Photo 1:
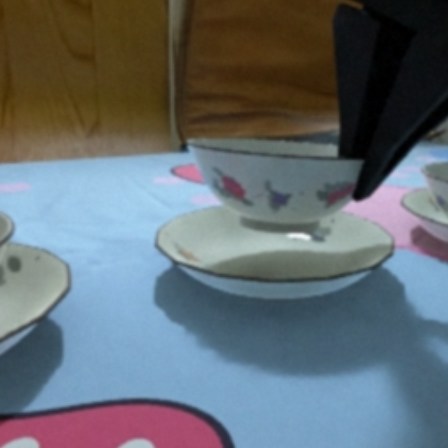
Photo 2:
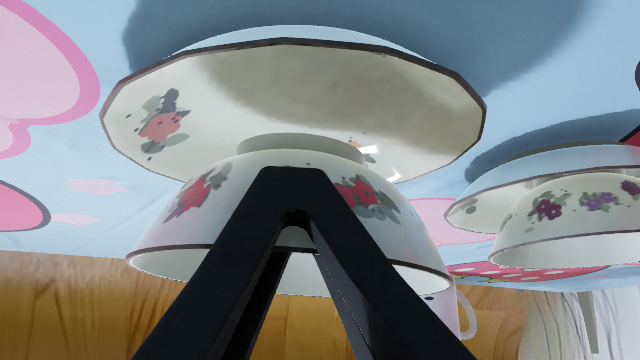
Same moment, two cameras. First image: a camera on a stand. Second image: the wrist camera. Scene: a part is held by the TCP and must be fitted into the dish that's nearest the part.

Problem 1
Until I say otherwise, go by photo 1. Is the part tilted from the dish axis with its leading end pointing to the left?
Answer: yes
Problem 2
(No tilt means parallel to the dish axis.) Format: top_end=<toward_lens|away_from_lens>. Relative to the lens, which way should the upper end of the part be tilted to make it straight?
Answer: top_end=toward_lens
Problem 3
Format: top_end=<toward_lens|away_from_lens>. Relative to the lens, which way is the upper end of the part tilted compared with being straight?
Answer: top_end=away_from_lens
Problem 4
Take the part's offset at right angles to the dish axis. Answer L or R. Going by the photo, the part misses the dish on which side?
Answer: R
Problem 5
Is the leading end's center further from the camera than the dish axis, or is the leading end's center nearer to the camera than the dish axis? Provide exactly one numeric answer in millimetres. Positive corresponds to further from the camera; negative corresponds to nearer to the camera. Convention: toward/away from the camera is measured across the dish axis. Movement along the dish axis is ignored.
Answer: -2
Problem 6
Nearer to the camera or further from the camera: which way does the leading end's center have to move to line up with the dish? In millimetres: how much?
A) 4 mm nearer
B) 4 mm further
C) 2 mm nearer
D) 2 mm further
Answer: D
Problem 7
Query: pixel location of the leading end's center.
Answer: (279, 223)
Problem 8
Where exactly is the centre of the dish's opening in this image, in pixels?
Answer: (276, 233)
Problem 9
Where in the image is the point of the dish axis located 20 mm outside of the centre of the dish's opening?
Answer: (277, 193)
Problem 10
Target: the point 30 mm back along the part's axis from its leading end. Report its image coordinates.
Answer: (283, 161)
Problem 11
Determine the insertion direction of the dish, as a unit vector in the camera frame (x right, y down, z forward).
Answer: [-0.04, 0.96, 0.29]
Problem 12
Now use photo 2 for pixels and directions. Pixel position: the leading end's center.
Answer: (300, 158)
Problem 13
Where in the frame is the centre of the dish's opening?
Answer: (296, 144)
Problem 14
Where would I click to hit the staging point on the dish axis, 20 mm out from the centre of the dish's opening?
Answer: (297, 205)
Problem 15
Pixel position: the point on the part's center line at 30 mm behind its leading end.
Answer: (292, 254)
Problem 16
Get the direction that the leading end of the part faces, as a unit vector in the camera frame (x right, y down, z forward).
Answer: [0.06, -0.95, 0.31]
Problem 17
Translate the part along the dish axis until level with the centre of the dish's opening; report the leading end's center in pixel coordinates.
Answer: (300, 141)
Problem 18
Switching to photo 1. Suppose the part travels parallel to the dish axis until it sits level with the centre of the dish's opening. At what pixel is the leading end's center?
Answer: (279, 234)
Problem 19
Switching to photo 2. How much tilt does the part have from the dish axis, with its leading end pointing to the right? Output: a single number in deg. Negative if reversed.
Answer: 5
